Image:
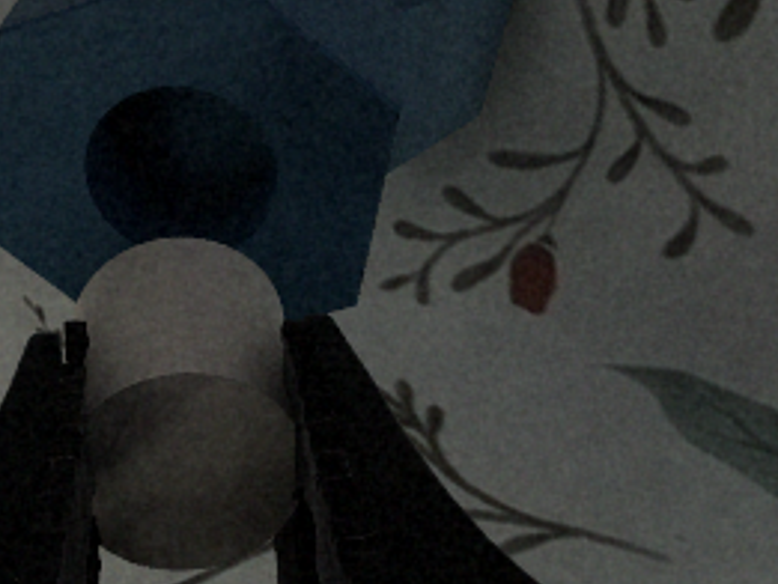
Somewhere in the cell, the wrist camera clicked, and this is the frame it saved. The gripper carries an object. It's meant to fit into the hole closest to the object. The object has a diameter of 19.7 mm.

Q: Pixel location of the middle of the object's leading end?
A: (178, 328)

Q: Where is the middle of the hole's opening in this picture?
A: (180, 174)

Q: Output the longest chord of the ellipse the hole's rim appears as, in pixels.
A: 195

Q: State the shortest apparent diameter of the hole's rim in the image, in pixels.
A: 168

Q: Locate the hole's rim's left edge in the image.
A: (86, 147)

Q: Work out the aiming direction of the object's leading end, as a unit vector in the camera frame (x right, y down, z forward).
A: [-0.07, -0.35, 0.94]

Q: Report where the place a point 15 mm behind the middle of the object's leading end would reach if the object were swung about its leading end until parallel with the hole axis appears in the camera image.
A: (150, 434)

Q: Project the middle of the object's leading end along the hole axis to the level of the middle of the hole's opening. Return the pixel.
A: (207, 218)

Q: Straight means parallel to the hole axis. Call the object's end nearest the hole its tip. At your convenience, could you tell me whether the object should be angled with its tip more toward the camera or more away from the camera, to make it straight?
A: Toward

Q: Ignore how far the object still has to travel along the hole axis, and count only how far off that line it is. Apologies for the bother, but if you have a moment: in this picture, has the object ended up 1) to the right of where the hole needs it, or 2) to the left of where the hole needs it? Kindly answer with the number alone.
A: 1

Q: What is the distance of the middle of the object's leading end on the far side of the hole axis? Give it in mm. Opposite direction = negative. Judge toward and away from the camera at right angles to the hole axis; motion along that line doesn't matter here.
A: 4

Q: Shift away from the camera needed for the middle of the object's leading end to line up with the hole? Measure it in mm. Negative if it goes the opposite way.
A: -4

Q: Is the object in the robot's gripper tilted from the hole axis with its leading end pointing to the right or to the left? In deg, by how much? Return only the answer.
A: 10° left

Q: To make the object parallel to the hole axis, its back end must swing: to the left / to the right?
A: left

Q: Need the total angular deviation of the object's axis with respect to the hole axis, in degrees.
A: 11
